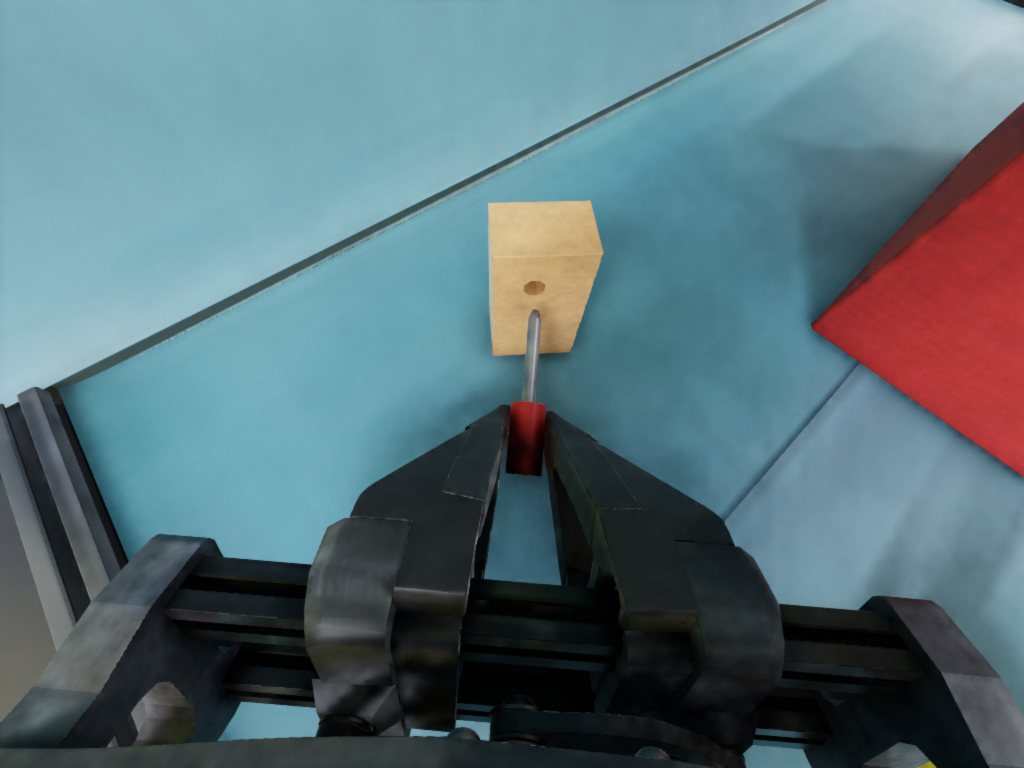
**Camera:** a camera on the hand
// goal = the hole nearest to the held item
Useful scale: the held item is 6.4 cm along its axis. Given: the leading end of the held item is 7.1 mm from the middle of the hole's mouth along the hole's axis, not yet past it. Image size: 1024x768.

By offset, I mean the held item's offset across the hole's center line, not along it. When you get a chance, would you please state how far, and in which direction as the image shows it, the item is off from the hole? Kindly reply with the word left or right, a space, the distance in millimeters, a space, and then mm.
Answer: left 0.7 mm
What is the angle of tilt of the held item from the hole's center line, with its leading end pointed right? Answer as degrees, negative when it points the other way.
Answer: 11
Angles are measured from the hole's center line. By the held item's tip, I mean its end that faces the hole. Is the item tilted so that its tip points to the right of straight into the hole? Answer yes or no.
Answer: yes
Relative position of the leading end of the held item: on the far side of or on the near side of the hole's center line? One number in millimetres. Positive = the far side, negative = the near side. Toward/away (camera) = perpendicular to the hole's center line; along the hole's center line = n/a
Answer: 4.8
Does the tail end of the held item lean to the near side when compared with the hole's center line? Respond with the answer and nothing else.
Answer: No
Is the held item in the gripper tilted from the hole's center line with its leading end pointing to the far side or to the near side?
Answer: Near side
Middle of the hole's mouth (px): (534, 288)
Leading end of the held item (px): (535, 310)
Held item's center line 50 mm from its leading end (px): (525, 436)
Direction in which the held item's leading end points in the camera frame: [0.08, -0.98, 0.20]
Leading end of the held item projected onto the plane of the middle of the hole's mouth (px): (533, 296)
